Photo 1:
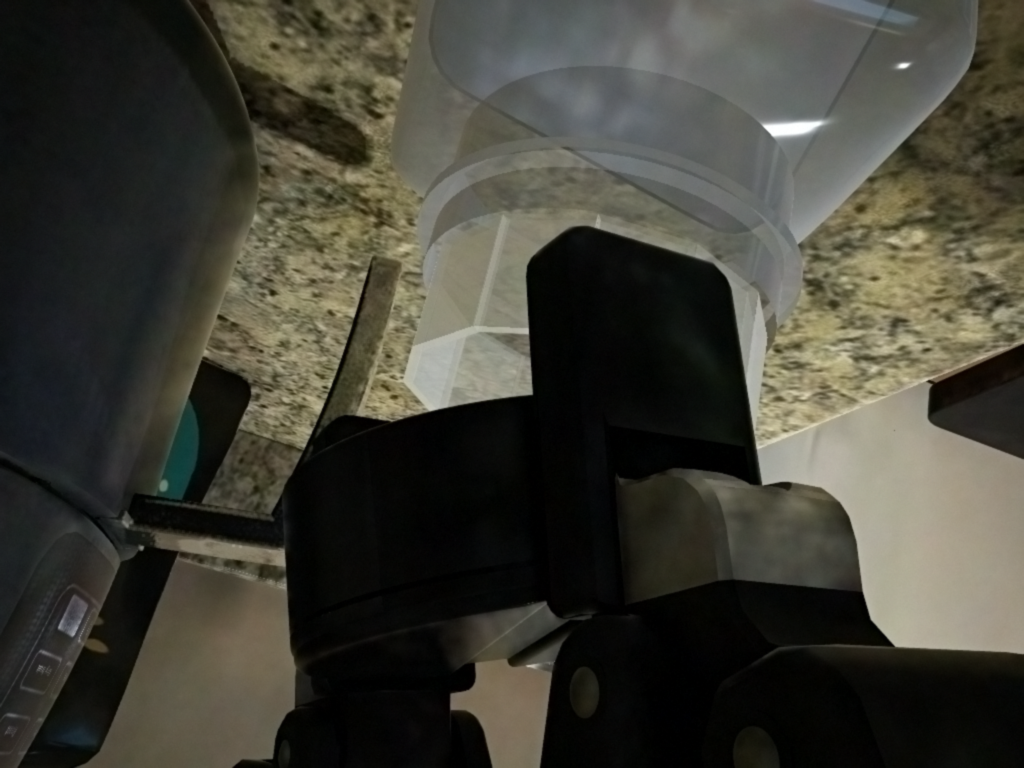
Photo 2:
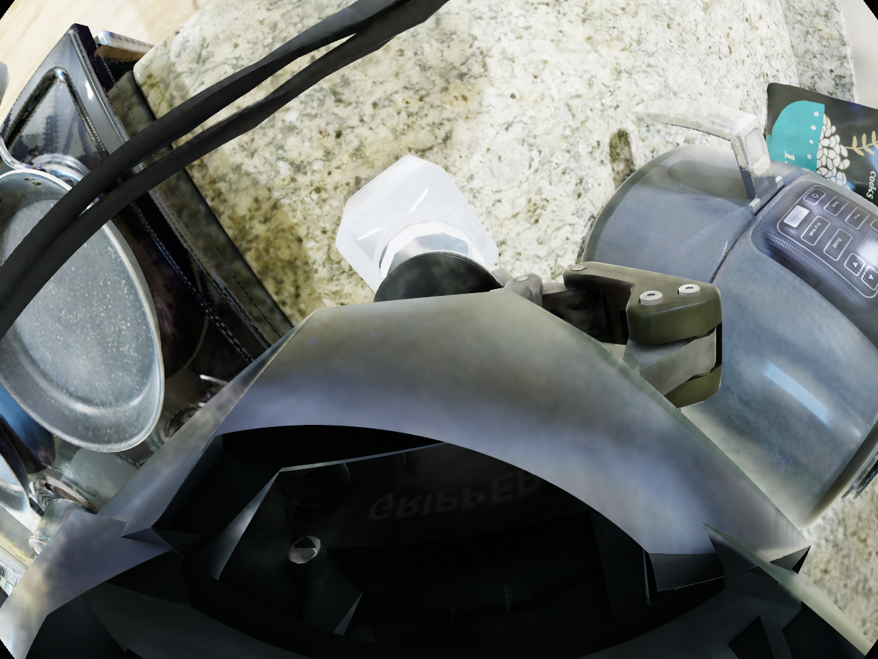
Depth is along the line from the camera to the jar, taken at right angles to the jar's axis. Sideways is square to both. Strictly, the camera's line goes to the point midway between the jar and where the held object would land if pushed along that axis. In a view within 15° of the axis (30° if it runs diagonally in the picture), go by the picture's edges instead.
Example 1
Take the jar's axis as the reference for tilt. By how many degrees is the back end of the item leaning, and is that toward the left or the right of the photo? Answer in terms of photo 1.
21°, toward the right.

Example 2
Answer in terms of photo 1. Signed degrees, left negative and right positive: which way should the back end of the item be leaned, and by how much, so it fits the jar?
-21°

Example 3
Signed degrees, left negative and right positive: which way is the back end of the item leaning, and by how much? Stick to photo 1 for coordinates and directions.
+21°

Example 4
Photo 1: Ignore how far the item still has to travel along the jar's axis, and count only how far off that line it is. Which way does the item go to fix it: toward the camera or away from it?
Away from the camera, 6 mm.

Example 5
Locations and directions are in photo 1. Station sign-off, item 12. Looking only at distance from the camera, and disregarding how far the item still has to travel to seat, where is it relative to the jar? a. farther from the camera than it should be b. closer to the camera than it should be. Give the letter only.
b

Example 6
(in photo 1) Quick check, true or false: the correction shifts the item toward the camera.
False

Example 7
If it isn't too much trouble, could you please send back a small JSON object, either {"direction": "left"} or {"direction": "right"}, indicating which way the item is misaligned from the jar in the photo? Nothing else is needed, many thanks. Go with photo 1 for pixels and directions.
{"direction": "left"}

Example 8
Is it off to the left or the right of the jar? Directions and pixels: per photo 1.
left
